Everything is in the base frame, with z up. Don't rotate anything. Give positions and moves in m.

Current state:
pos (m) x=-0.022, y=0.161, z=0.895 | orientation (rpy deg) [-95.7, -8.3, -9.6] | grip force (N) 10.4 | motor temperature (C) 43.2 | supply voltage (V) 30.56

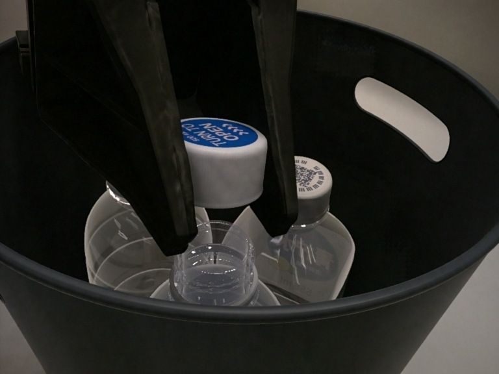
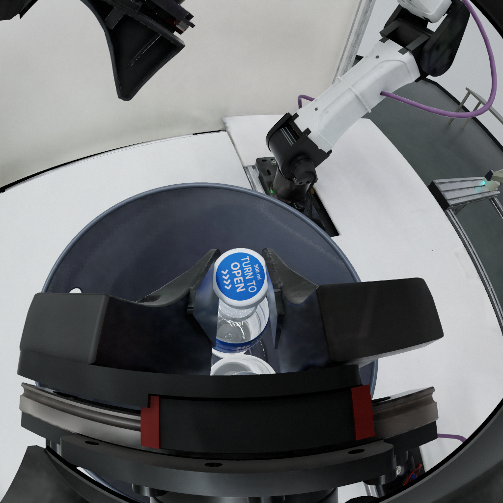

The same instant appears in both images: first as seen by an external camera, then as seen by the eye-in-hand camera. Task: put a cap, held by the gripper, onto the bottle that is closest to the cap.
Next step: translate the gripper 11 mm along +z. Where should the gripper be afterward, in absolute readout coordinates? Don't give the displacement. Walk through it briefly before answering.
Now at x=-0.022, y=0.161, z=0.895
Move by x=0.000, y=0.000, z=0.011
x: -0.022 + 0.000 = -0.022
y: 0.161 + 0.000 = 0.161
z: 0.895 + 0.011 = 0.906
Final answer: x=-0.022, y=0.161, z=0.906
